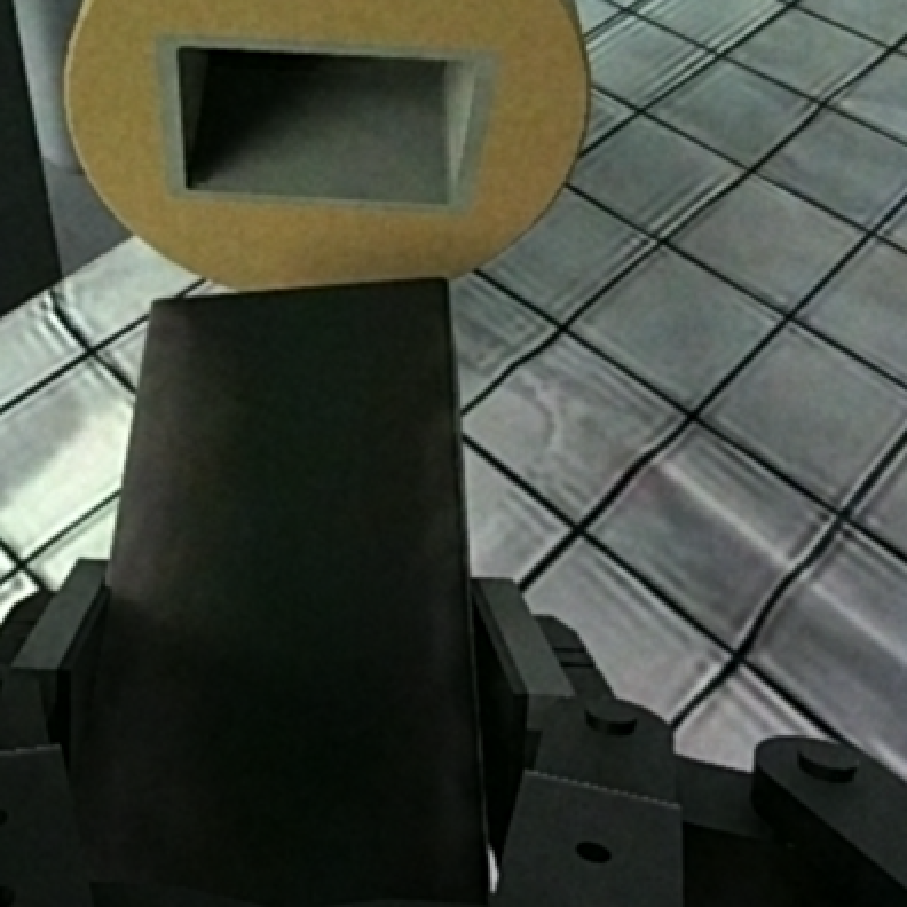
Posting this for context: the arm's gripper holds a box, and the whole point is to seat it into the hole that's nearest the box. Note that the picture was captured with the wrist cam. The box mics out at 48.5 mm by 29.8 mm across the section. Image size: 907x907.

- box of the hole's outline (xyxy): [176, 45, 480, 205]

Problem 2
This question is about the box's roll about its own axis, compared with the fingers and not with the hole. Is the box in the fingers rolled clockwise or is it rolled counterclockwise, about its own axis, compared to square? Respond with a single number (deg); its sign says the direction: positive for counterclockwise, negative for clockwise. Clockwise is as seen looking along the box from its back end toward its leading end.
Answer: 10.6
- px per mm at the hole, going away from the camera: 4.6

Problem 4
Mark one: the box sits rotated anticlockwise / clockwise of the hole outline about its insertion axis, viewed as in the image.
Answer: anticlockwise
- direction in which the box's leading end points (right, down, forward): [0.06, -0.74, 0.67]
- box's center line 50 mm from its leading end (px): (299,619)
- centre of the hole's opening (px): (322,130)
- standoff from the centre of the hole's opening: 30.8 mm
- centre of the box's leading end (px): (310,343)
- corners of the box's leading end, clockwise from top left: (149,295), (450,270), (459,388), (191,405)

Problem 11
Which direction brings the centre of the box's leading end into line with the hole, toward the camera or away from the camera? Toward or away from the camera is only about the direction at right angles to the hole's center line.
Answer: toward

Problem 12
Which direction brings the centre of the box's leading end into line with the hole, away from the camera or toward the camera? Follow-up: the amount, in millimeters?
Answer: toward, 21.3 mm
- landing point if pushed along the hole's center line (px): (317,220)
